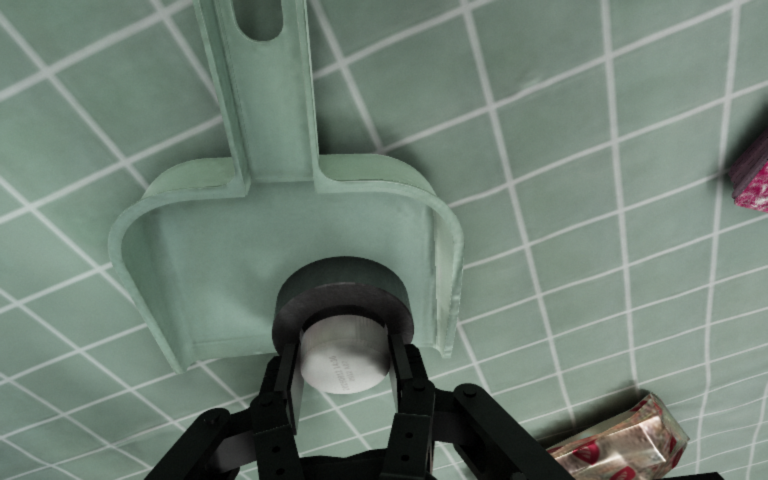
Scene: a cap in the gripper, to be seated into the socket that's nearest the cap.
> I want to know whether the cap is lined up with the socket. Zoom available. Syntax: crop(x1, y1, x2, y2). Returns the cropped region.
crop(260, 230, 440, 410)
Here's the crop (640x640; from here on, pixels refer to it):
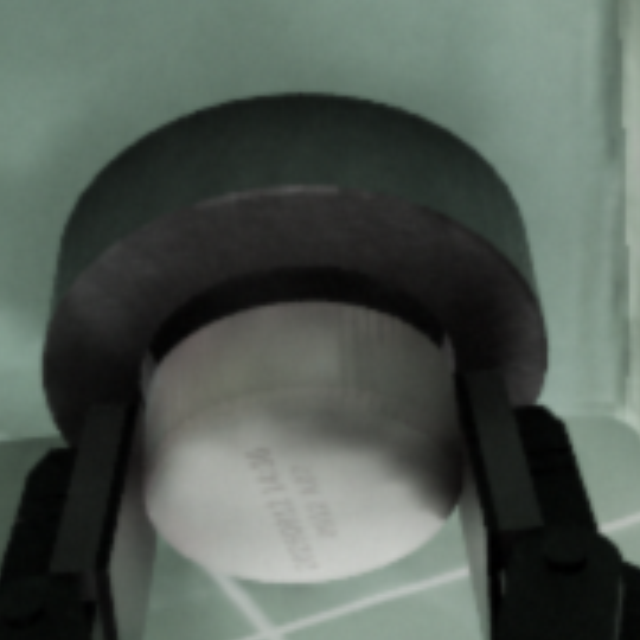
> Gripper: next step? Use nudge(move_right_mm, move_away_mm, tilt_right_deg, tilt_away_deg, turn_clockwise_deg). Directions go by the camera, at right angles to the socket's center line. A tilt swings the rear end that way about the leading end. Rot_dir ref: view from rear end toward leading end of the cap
nudge(-0.3, 0.1, 0, -5, 0)
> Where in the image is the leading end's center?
[302, 399]
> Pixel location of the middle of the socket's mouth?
[299, 379]
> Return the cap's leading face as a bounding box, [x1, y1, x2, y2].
[147, 299, 455, 487]
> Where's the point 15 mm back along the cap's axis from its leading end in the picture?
[305, 496]
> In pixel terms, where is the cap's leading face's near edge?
[299, 299]
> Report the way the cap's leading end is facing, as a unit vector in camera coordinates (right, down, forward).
[-0.09, -0.64, 0.76]
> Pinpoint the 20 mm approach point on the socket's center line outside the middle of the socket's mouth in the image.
[302, 499]
